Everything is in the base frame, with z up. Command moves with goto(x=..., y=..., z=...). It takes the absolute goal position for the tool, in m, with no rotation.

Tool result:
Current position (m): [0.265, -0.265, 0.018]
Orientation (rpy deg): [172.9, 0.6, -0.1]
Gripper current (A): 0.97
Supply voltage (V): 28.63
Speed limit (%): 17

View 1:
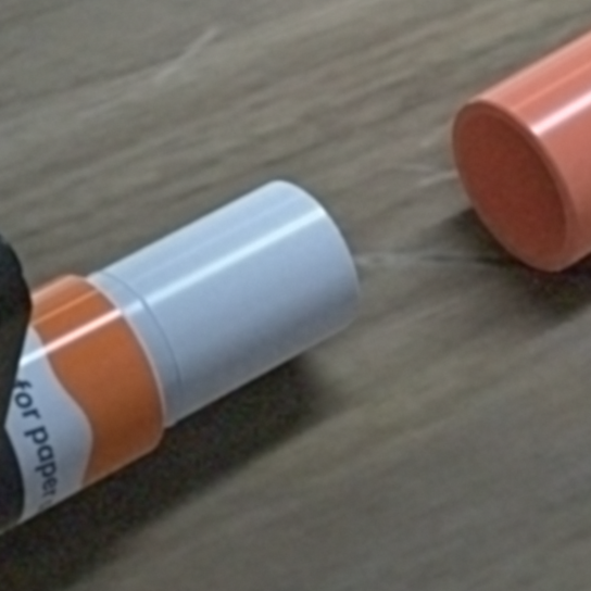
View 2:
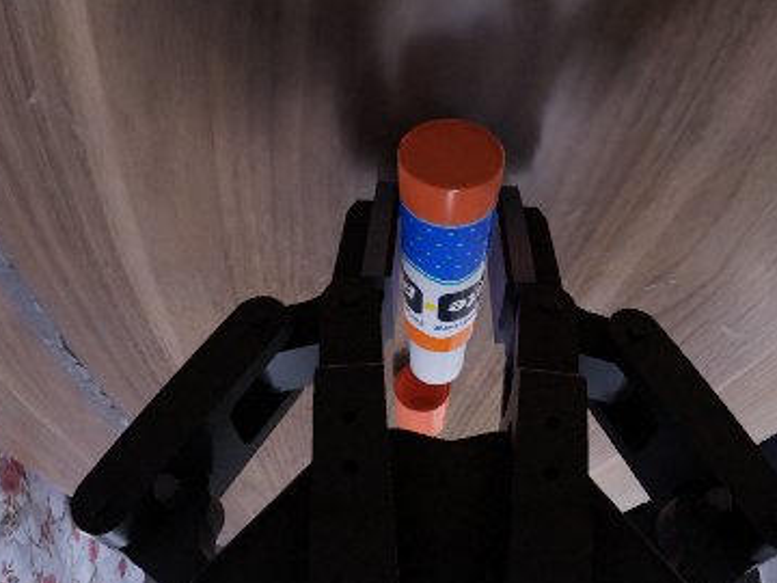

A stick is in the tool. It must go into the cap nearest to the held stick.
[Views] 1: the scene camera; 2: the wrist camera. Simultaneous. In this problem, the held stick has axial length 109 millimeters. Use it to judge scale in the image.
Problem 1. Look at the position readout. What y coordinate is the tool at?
-0.265

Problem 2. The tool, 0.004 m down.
goto(x=0.265, y=-0.265, z=0.014)
